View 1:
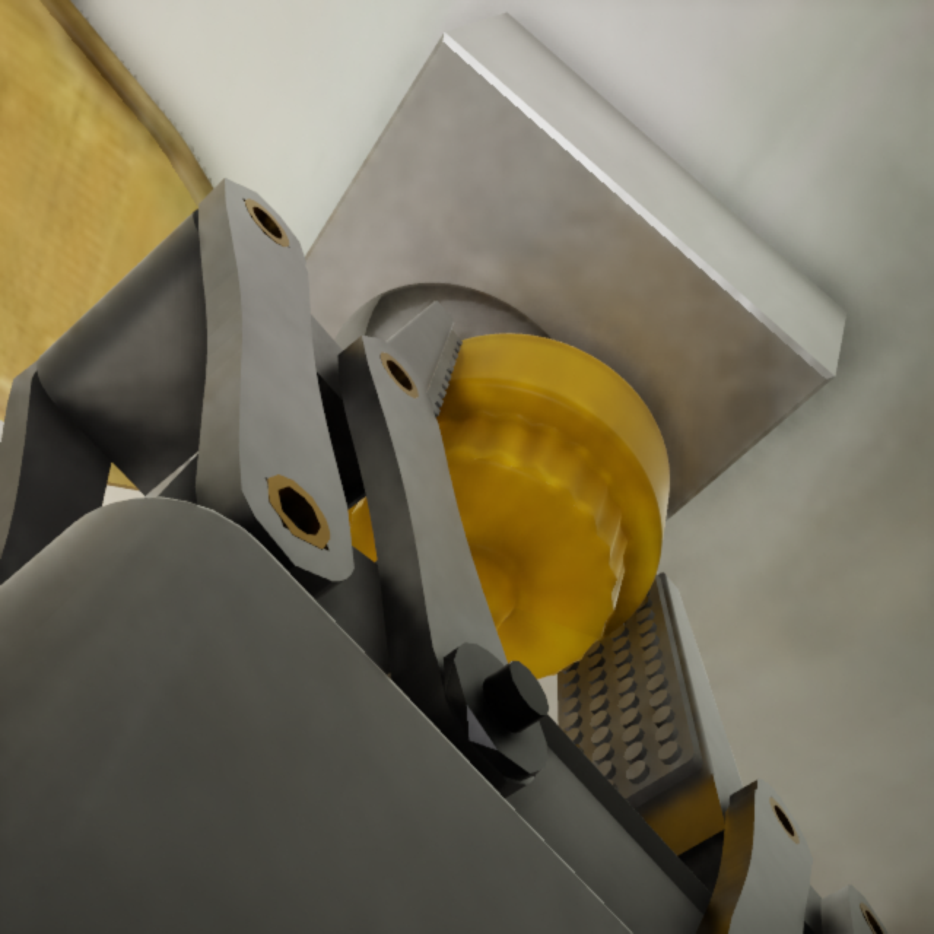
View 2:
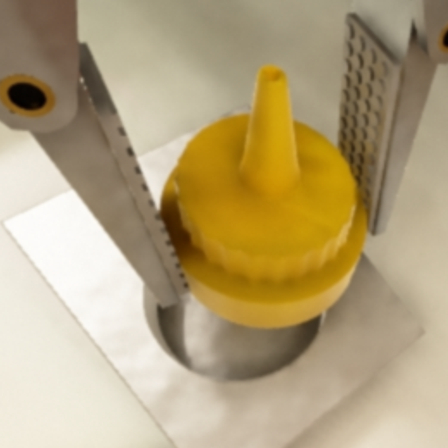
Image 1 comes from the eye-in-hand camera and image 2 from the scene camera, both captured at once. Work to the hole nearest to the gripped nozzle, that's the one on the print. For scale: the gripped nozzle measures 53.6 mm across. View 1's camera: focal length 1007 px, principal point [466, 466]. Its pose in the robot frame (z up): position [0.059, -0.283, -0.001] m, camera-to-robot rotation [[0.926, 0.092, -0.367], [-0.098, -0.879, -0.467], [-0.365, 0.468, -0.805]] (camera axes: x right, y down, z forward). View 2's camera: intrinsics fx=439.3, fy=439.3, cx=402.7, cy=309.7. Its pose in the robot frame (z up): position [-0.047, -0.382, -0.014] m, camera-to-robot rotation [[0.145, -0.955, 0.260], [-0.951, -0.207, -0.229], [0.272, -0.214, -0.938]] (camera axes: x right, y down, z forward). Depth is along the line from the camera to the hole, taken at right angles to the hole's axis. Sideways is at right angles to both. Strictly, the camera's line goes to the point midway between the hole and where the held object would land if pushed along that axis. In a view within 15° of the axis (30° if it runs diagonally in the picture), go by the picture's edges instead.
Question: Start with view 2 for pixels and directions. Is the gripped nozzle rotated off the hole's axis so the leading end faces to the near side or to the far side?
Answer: Near side

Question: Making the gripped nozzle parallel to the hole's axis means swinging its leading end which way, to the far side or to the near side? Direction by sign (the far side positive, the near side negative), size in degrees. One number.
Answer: 8

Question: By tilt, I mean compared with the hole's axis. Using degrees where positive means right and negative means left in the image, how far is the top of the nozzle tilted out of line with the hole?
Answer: 2°

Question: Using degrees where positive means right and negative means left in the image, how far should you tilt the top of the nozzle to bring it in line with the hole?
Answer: -2°

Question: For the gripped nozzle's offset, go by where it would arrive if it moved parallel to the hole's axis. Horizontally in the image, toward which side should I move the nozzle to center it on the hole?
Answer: The left.

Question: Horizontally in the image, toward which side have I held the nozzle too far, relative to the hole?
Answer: The right.

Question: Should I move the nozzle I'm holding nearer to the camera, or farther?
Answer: I should move it nearer.

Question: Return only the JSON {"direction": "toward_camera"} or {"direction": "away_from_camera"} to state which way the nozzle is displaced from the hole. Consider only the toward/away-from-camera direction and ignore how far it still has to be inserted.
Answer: {"direction": "away_from_camera"}
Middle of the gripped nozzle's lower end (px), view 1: [518, 472]
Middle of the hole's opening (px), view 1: [452, 422]
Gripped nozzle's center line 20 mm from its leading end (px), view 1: [495, 530]
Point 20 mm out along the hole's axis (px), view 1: [408, 472]
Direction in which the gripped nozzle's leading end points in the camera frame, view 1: [0.23, -0.47, 0.85]
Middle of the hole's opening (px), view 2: [240, 293]
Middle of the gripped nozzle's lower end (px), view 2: [269, 246]
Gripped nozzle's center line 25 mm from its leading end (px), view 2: [270, 200]
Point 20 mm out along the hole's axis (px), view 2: [234, 274]
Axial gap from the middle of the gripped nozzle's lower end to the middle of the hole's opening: 6.4 mm
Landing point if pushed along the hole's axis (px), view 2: [269, 253]
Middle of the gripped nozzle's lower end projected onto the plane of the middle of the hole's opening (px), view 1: [529, 456]
